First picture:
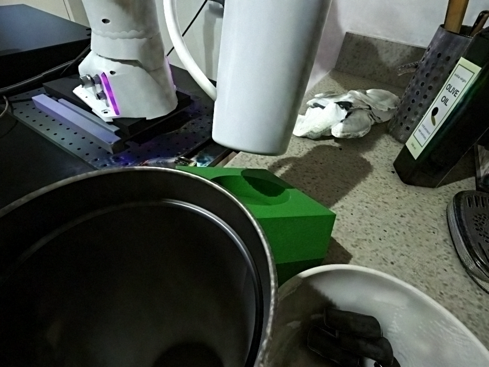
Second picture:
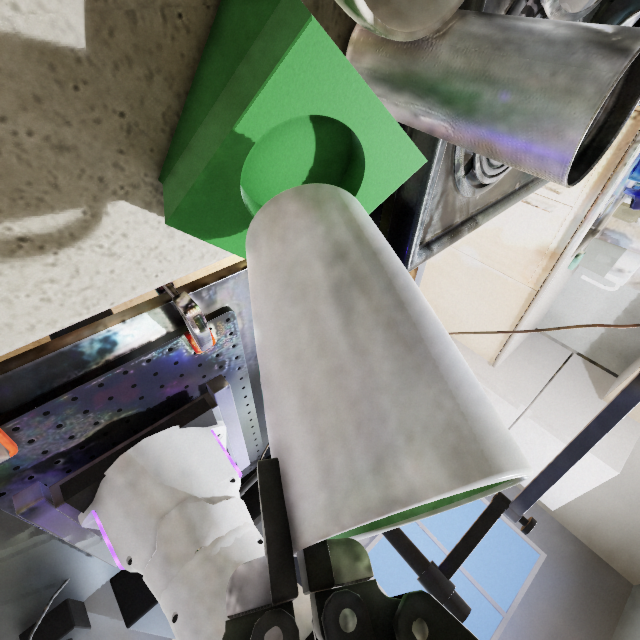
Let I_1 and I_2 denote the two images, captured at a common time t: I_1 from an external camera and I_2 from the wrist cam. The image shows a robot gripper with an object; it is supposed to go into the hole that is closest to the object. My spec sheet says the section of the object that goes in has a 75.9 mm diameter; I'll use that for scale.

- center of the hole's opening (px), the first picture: [249, 188]
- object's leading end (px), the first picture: [248, 146]
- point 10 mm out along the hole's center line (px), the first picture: [250, 178]
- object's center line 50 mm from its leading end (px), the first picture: [260, 91]
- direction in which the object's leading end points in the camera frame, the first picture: [-0.19, 0.93, 0.30]
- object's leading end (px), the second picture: [306, 237]
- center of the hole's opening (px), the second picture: [304, 182]
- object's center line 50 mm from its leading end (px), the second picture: [329, 300]
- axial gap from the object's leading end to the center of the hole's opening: 37 mm
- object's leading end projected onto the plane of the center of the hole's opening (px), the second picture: [291, 198]
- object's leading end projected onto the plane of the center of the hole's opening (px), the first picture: [243, 183]
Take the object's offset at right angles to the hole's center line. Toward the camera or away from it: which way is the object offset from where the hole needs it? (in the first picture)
Away
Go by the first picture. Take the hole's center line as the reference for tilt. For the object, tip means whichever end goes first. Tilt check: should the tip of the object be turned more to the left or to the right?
right
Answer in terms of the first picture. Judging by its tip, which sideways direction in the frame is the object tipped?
Left
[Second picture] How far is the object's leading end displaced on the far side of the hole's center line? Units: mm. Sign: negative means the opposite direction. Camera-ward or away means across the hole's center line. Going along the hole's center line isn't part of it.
7
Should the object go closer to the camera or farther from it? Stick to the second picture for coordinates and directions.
Closer
